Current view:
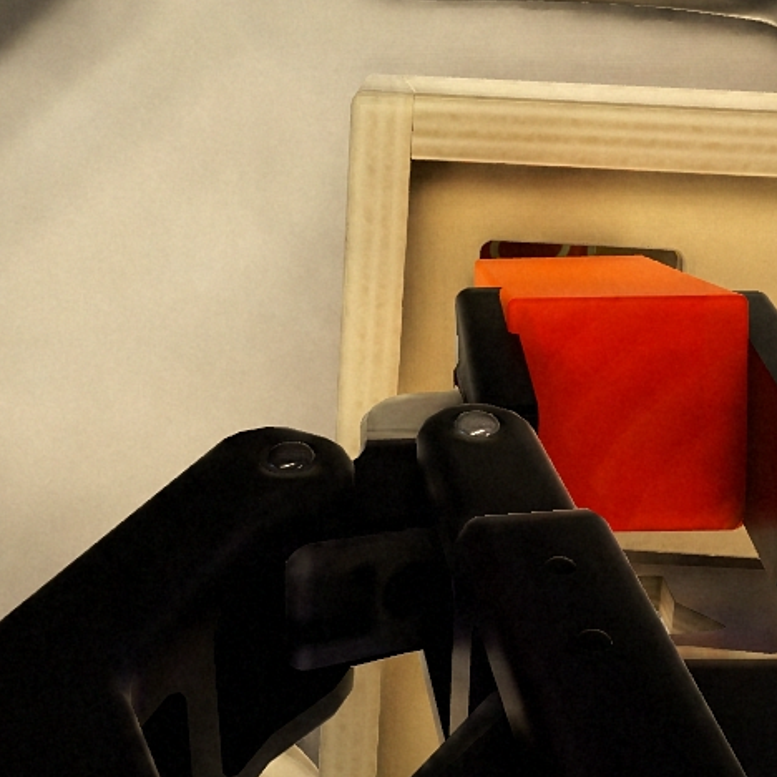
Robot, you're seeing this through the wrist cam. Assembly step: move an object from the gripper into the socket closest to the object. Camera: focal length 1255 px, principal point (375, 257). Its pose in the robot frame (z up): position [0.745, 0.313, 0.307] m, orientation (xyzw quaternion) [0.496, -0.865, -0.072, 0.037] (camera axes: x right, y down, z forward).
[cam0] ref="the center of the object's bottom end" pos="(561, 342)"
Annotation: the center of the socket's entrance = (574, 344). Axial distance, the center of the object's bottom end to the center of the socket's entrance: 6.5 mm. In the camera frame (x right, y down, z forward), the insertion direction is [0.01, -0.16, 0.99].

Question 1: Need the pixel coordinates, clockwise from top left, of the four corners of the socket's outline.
(480, 239), (684, 250), (665, 447), (467, 436)
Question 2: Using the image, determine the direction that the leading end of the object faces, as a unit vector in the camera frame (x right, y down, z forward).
[0.01, -0.08, 1.00]
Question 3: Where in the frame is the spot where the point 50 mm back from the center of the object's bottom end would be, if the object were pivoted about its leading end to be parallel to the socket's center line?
(615, 431)
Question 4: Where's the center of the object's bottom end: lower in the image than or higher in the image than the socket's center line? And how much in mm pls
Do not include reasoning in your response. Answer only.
higher, 1.9 mm
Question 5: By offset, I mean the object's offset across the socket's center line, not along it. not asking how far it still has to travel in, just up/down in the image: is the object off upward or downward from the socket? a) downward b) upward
b
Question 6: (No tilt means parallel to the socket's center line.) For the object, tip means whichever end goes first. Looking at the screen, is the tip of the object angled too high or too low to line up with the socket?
Too low
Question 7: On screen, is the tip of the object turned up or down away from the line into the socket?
down
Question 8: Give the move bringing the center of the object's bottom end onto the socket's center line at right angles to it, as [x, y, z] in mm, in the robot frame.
[-3.3, -1.8, 0.0]
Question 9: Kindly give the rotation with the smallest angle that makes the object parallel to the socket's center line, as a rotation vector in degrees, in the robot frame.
[-2, -4, 0]
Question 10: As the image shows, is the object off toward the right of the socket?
No
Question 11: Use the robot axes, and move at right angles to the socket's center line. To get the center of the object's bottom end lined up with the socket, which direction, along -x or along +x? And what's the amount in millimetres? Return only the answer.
-x, 3.3 mm
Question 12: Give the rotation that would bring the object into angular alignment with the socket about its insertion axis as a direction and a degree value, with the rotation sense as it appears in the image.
clockwise 5 deg
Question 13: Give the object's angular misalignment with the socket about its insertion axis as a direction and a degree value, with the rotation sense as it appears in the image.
anticlockwise 5 deg
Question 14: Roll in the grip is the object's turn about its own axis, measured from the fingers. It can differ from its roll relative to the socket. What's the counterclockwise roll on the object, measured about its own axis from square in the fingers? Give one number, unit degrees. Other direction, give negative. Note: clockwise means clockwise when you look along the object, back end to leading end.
2
